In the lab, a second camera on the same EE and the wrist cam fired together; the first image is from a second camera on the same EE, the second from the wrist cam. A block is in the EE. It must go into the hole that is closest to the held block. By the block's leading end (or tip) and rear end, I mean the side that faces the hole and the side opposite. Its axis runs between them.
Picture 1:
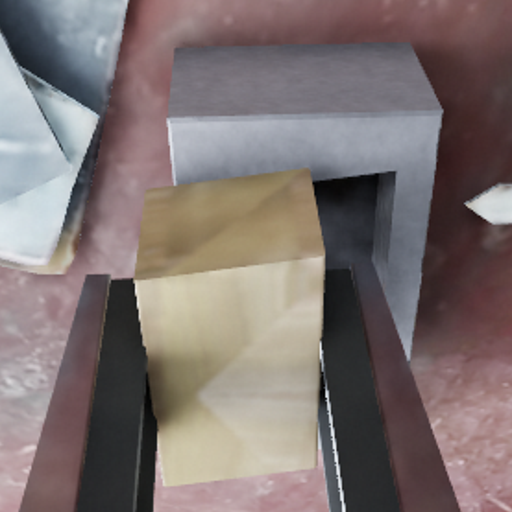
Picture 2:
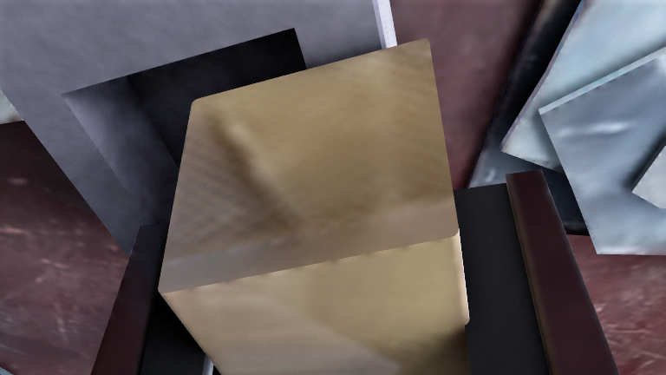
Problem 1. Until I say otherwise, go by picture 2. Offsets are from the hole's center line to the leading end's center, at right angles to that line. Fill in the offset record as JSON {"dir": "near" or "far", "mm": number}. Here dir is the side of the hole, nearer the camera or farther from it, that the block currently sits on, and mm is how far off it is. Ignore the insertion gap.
{"dir": "near", "mm": 2}
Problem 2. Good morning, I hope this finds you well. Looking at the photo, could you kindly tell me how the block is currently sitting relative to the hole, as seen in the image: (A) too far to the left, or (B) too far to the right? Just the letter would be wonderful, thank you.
B
